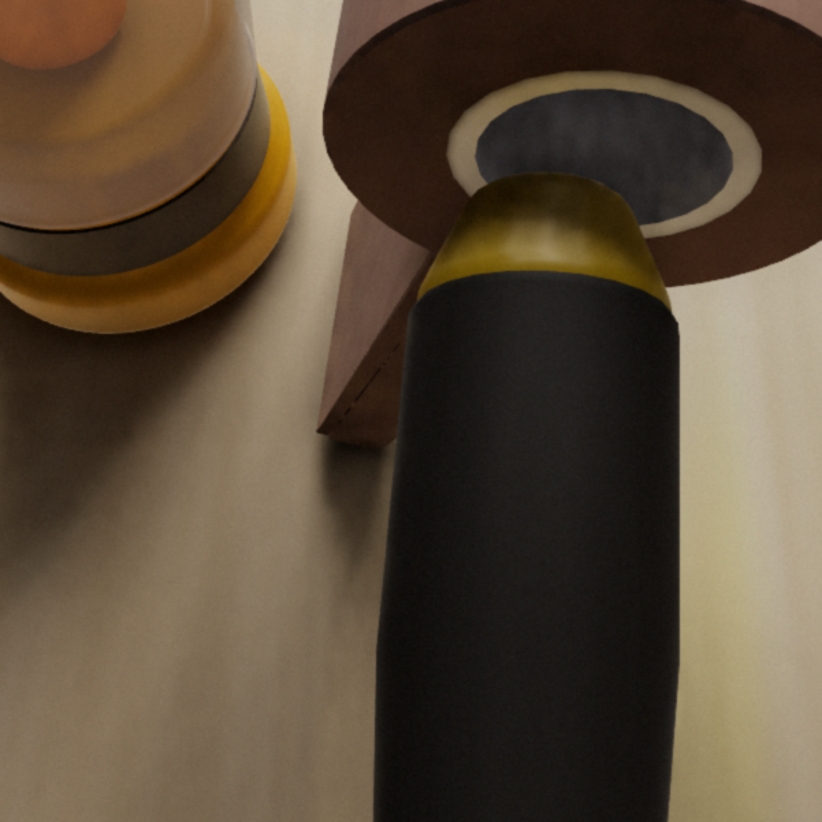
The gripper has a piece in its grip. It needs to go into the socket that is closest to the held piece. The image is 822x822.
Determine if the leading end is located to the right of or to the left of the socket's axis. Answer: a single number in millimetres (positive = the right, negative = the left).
-4.8
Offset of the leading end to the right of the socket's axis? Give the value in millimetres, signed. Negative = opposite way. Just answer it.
-4.8
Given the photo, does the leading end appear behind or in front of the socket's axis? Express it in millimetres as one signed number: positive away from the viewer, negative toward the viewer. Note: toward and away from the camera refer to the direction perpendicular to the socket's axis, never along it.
-3.3
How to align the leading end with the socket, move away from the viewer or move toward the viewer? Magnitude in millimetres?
Away, 3.3 mm
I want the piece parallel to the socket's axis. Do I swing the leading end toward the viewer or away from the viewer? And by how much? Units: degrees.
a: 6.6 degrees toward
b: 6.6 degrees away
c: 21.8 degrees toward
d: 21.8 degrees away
b
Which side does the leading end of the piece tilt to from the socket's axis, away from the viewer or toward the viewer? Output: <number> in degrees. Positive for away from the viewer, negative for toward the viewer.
-6.6
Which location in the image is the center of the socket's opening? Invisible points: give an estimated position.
[603, 163]
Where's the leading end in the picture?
[550, 190]
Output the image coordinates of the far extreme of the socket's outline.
[598, 227]
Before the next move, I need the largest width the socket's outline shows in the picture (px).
258 px
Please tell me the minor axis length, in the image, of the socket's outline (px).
139 px
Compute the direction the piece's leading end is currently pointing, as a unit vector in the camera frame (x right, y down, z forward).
[0.04, -0.89, 0.45]
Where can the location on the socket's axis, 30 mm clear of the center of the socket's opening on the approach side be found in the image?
[590, 475]
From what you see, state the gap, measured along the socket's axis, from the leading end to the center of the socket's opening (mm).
5.3 mm
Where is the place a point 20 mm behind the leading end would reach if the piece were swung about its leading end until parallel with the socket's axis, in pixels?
[536, 401]
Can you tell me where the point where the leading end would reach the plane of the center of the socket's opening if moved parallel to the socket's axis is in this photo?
[553, 141]
